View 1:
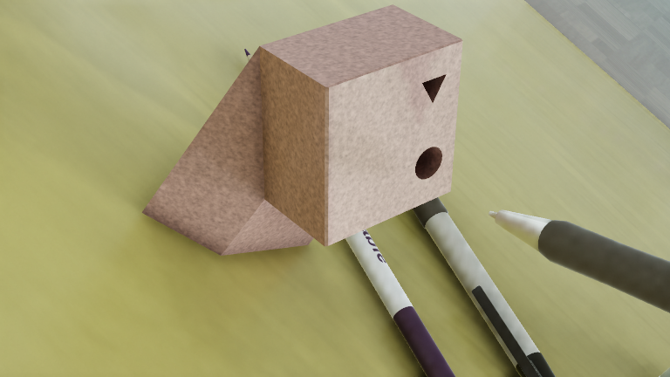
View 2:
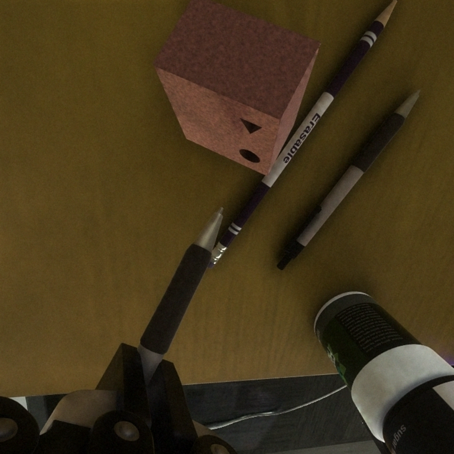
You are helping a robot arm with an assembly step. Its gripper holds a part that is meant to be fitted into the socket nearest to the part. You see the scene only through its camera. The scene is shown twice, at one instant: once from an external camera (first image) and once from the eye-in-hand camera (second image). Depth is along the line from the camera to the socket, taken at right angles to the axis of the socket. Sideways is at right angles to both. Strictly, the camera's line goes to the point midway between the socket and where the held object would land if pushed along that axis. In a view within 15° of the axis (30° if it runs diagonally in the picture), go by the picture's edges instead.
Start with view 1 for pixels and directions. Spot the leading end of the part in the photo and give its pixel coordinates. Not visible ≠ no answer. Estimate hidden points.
x=490, y=213
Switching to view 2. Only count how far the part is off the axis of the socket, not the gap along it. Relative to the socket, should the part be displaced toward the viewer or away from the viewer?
Toward the viewer
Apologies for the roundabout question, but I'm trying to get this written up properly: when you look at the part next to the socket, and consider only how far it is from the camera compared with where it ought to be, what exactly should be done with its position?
Move it closer to the camera
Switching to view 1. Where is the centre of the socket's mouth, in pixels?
x=428, y=163
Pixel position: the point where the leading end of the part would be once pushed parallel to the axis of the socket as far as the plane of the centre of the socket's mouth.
x=426, y=172
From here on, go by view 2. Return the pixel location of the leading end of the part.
x=222, y=207
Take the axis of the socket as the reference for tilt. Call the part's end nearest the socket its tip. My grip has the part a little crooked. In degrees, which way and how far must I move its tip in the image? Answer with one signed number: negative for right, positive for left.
-2°
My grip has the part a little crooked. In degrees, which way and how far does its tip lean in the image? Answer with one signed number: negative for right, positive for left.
2°
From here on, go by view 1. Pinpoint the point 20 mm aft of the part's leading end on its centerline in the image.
x=555, y=239
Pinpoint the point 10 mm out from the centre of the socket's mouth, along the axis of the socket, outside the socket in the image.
x=455, y=179
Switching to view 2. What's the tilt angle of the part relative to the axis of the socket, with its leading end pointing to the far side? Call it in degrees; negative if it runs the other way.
9
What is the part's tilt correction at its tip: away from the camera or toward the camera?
The tip needs 9° toward the camera.
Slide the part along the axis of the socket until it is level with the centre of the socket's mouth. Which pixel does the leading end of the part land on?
x=248, y=158
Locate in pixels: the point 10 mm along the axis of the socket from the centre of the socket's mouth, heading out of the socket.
x=238, y=177
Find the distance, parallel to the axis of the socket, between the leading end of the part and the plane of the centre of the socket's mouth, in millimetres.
23.4 mm
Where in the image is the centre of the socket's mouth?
x=249, y=156
